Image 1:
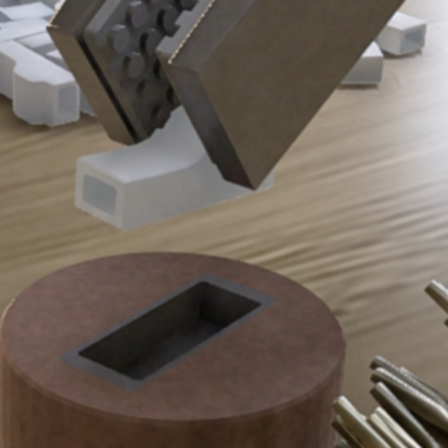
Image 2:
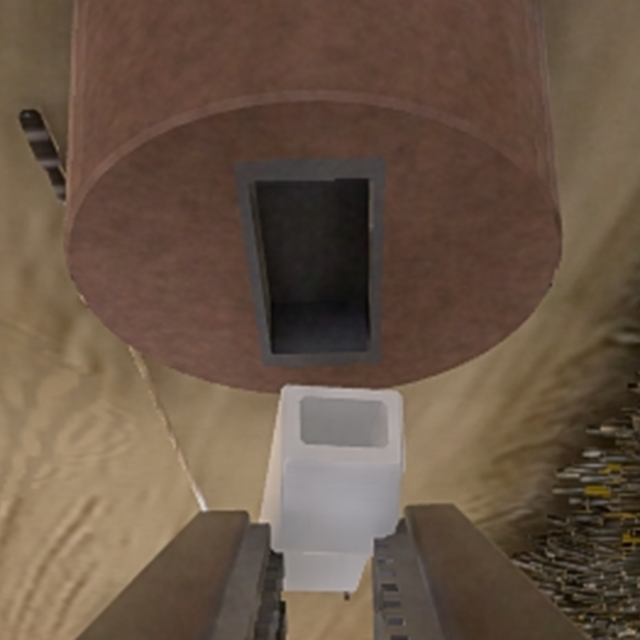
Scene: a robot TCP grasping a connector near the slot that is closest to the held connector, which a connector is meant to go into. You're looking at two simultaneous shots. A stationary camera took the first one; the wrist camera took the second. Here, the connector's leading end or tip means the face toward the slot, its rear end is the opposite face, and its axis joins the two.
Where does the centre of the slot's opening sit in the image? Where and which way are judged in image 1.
(172, 328)
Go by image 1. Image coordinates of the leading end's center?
(176, 197)
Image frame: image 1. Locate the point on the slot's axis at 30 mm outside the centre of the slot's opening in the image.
(180, 120)
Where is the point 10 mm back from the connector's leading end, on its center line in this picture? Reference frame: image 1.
(181, 124)
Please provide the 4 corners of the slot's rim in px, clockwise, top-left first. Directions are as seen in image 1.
(75, 353), (202, 280), (263, 304), (138, 381)
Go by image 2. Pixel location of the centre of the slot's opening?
(316, 276)
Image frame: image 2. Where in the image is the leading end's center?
(322, 466)
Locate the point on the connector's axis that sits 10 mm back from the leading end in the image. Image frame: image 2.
(325, 566)
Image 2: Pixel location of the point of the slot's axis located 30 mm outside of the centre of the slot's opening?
(324, 573)
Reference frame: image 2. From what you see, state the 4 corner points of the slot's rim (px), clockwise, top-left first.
(246, 181), (373, 178), (371, 351), (271, 354)
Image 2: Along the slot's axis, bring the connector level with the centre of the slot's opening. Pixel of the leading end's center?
(317, 279)
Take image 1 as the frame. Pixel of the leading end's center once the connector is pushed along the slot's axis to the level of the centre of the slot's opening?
(170, 329)
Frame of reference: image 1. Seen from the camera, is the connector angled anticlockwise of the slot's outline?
No
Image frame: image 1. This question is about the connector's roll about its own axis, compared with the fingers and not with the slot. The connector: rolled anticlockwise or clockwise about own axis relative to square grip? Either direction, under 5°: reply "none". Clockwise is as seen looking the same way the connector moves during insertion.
Clockwise
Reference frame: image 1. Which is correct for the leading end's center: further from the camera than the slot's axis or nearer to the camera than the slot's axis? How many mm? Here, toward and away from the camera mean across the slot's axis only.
0.4 mm nearer
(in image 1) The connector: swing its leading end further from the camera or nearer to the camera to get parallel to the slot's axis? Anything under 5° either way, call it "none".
none
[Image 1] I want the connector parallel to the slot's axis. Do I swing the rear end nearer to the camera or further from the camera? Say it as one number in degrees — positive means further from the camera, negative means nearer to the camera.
-3
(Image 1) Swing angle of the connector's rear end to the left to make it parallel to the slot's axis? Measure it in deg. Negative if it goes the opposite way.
+2
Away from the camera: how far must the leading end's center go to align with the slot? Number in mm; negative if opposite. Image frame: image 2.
-0.4
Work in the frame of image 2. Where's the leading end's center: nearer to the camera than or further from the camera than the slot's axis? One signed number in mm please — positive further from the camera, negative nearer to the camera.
+0.4
